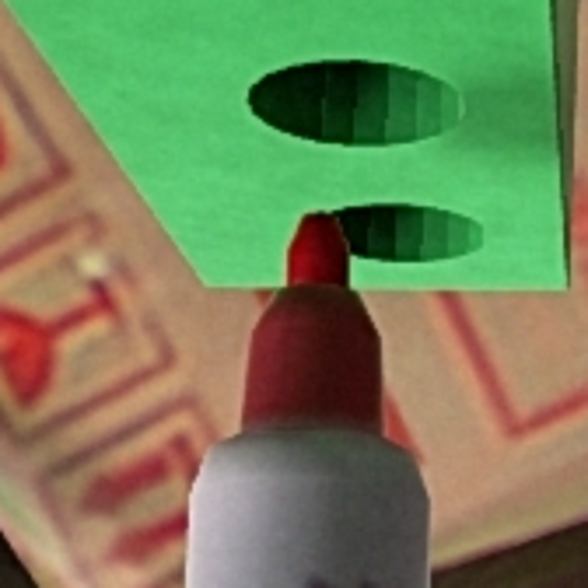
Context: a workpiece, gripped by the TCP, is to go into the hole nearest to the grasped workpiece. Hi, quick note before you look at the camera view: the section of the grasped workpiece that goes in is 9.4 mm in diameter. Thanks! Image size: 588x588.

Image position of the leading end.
[319, 210]
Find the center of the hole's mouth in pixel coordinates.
[355, 105]
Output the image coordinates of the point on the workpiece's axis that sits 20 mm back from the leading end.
[310, 498]
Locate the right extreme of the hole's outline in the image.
[465, 111]
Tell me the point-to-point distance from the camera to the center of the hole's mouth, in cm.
12.7 cm
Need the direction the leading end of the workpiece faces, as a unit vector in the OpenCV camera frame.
[0.04, -0.98, 0.17]
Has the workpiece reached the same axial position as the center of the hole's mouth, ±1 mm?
no
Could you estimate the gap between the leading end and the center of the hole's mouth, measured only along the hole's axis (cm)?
0.8 cm
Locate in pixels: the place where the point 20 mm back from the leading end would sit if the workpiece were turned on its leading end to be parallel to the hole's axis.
[302, 496]
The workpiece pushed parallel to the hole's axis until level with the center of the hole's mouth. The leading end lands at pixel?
[326, 104]
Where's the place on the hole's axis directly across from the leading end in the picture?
[349, 212]
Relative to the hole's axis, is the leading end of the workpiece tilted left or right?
left
